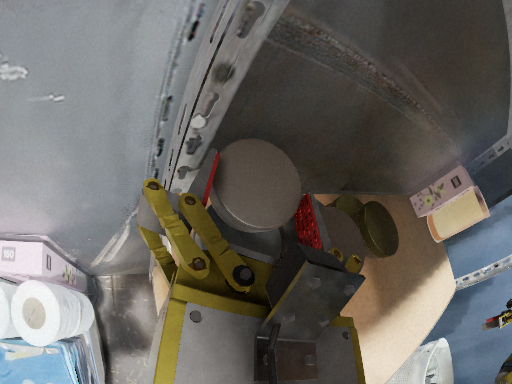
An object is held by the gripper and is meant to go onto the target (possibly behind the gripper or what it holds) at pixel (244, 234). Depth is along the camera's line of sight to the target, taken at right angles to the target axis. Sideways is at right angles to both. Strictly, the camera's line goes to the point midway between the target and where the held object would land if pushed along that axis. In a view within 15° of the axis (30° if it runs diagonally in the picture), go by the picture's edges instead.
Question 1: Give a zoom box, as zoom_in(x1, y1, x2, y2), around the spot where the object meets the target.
zoom_in(120, 80, 350, 310)
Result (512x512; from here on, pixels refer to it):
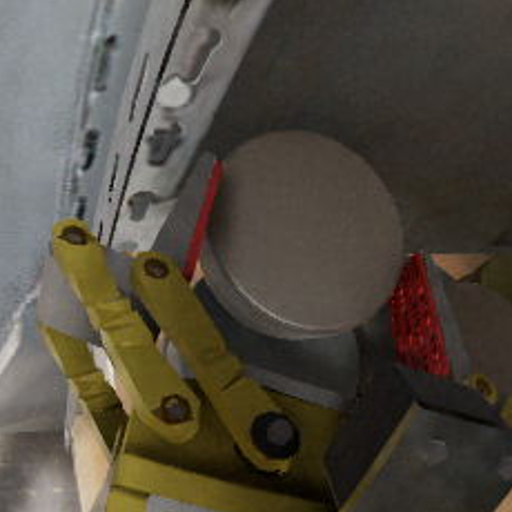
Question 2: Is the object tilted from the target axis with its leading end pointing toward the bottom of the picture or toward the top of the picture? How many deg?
Up, 6°
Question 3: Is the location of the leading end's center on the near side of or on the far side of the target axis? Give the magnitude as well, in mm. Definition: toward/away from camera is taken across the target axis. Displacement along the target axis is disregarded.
Far side, 27.2 mm
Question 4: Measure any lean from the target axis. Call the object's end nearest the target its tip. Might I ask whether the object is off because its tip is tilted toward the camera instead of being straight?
No
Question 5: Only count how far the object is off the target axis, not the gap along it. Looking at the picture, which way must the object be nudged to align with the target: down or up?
Down
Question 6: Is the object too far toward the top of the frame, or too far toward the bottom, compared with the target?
Too far toward the top
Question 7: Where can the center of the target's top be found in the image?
(276, 344)
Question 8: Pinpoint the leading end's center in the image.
(288, 245)
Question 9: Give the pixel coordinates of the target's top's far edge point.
(328, 288)
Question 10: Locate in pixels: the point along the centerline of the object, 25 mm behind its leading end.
(315, 223)
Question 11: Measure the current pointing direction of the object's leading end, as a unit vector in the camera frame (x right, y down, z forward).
[-0.41, 0.30, 0.86]
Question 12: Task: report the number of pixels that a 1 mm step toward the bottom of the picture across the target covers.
2.5
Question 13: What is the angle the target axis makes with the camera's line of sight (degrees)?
31°
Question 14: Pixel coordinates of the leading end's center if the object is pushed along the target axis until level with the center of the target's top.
(272, 263)
